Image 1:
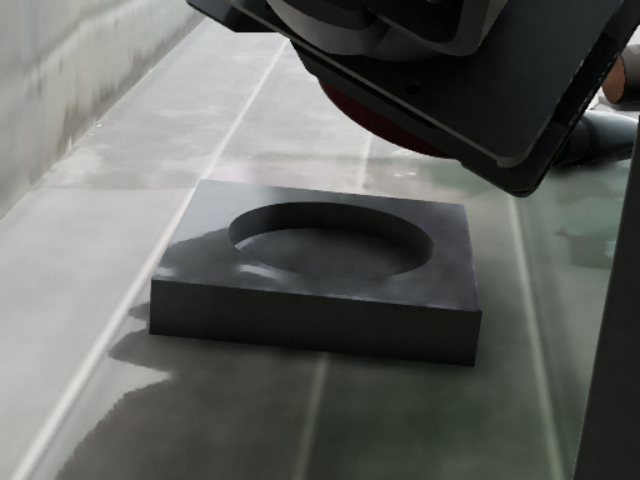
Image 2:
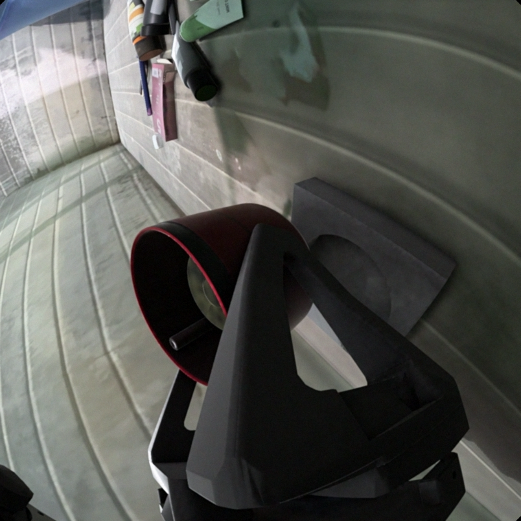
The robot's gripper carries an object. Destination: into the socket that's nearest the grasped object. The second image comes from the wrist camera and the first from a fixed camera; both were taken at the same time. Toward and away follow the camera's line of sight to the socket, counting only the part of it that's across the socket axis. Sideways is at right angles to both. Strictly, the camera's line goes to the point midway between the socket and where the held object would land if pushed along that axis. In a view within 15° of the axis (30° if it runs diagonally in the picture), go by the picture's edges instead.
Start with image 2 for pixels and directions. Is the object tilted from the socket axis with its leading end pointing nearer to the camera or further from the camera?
Further
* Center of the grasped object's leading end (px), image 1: (406, 101)
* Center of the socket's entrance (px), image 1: (331, 237)
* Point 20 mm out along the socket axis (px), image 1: (336, 179)
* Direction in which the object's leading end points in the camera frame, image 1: [-0.35, 0.76, 0.55]
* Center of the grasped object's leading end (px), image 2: (256, 269)
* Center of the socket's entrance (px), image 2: (340, 288)
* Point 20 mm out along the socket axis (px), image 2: (317, 306)
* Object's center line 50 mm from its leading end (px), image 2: (172, 314)
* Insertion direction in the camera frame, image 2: [0.79, -0.42, 0.44]
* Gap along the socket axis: 40.8 mm
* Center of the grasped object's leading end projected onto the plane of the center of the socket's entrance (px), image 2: (313, 238)
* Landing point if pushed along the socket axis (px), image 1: (393, 215)
